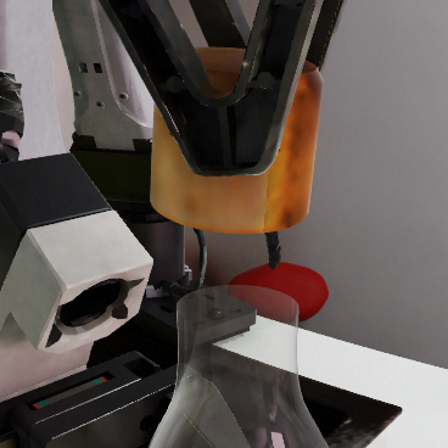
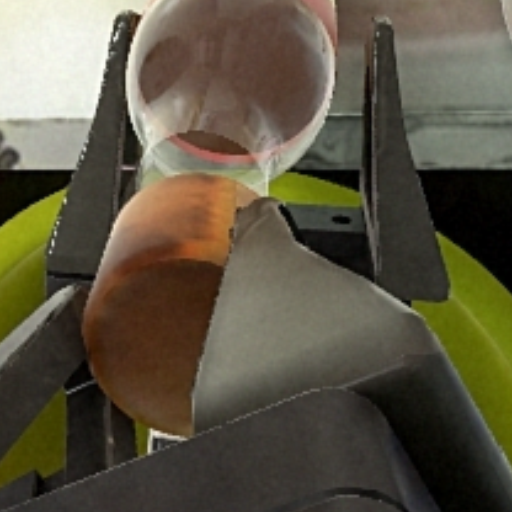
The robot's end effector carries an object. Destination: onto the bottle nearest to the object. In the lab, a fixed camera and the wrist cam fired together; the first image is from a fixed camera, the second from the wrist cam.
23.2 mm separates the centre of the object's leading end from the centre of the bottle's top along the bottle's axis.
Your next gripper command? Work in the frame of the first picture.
Tilt the object's back end 3° left and 8° to the far side, pivoting on its leading end. Shift the object 2 mm right and 2 mm to the far side. Then guide it straight on.
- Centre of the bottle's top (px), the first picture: (237, 306)
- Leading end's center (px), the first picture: (229, 201)
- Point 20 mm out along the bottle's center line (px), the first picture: (238, 214)
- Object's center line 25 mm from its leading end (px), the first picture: (239, 78)
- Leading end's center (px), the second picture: (199, 259)
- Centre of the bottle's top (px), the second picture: (200, 190)
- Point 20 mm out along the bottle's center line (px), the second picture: (187, 247)
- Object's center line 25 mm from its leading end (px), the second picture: (189, 336)
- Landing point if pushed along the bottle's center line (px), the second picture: (213, 192)
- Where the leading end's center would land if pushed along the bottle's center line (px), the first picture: (229, 309)
